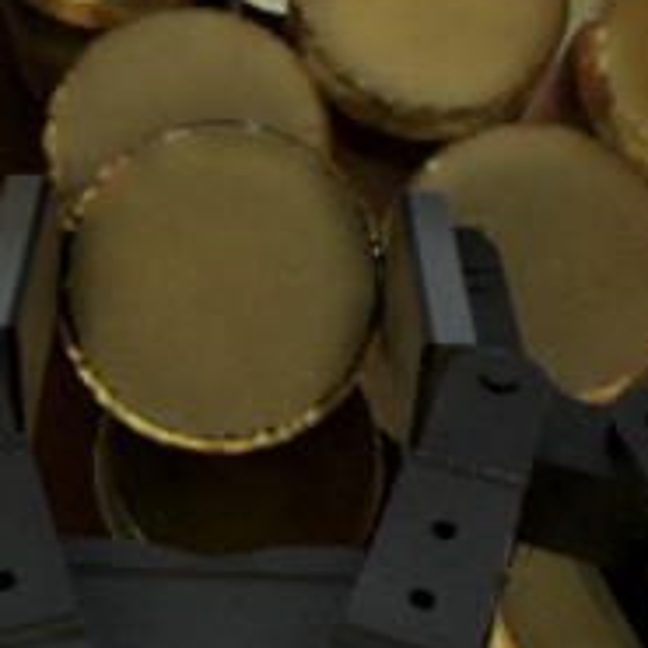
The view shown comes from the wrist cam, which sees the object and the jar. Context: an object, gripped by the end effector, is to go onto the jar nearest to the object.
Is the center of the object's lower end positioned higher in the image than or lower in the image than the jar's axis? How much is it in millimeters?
higher, 22.4 mm
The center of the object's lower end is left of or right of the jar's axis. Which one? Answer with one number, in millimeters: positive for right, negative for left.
-3.7
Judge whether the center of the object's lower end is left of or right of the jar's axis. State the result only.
left
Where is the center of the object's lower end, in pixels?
[220, 286]
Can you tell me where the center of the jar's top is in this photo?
[242, 443]
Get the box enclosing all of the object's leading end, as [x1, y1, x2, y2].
[57, 127, 383, 452]
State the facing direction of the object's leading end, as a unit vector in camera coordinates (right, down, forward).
[0.01, 0.16, 0.99]
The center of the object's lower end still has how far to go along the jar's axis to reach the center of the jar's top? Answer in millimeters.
Hard to tell when looking along the axis: roughly 3 to 26 mm. A side view would settle it.
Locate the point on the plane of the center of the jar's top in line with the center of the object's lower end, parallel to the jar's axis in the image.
[219, 308]
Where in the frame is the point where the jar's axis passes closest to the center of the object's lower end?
[245, 430]
